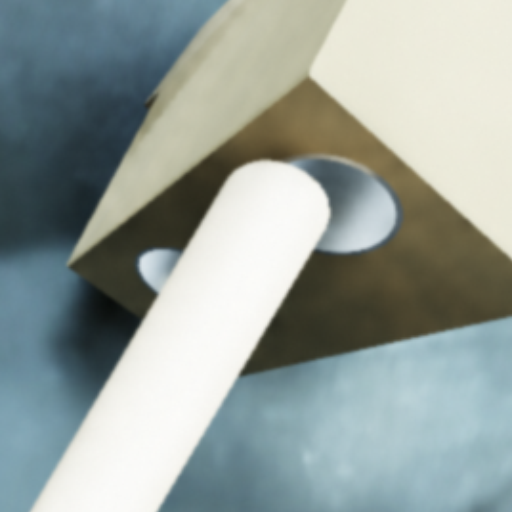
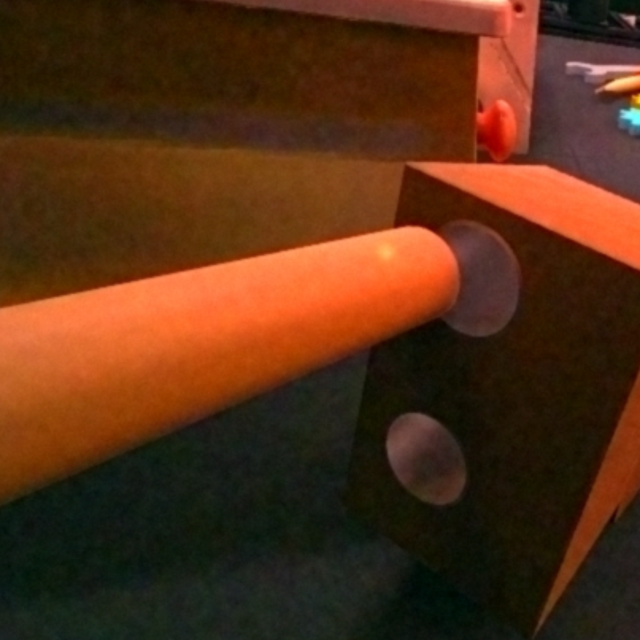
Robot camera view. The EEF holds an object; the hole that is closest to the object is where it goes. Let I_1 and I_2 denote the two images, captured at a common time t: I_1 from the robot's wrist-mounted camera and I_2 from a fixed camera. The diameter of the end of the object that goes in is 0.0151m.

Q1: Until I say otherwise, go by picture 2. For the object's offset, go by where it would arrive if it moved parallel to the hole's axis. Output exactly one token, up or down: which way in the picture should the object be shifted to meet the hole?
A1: down

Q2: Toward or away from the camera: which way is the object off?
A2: Away from the camera

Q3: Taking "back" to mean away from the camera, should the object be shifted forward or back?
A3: forward

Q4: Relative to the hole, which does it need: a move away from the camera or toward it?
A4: toward

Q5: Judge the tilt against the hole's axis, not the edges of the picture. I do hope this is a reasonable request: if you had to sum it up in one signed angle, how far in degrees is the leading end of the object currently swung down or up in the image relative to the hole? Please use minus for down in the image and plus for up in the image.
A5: +3°

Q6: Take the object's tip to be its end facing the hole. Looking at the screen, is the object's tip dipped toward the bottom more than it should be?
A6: No

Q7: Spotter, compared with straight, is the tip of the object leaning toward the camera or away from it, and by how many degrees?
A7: Toward the camera, 3°

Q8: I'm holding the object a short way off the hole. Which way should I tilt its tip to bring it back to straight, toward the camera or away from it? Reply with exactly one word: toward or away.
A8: away
